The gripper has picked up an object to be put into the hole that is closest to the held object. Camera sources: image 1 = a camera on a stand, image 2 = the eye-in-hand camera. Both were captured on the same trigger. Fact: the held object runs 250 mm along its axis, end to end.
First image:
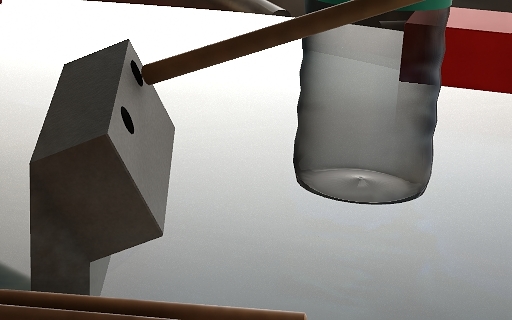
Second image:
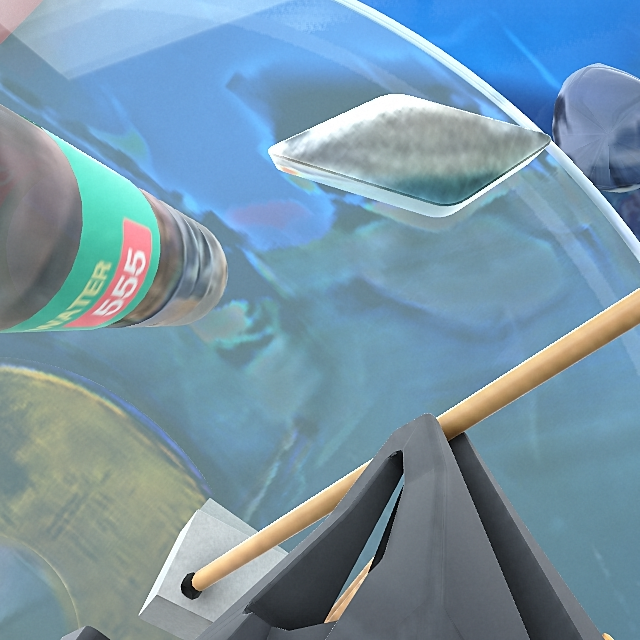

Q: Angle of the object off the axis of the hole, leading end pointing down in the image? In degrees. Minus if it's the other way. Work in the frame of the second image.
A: -1
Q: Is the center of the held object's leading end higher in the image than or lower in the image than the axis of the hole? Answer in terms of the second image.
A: Higher
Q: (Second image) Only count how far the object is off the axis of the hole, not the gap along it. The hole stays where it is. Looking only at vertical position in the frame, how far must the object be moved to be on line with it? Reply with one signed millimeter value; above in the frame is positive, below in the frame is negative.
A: -1.0 mm
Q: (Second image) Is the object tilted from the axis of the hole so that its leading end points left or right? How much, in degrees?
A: 10° left
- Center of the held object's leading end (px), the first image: [144, 75]
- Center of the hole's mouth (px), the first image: [136, 73]
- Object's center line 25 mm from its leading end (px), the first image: [209, 55]
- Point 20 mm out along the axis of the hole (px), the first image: [189, 52]
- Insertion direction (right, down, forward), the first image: [-0.92, 0.34, 0.18]
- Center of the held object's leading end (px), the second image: [199, 581]
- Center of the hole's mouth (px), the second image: [192, 585]
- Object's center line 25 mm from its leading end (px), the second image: [231, 561]
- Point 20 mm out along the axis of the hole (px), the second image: [210, 566]
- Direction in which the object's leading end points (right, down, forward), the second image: [-0.65, 0.61, 0.45]
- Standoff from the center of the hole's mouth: 2.5 mm
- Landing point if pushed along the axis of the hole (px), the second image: [196, 583]
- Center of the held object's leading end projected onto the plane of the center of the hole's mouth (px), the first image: [138, 78]
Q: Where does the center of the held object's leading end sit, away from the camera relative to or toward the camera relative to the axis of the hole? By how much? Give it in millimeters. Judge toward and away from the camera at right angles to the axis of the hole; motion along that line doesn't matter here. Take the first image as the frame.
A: 0.8 mm toward
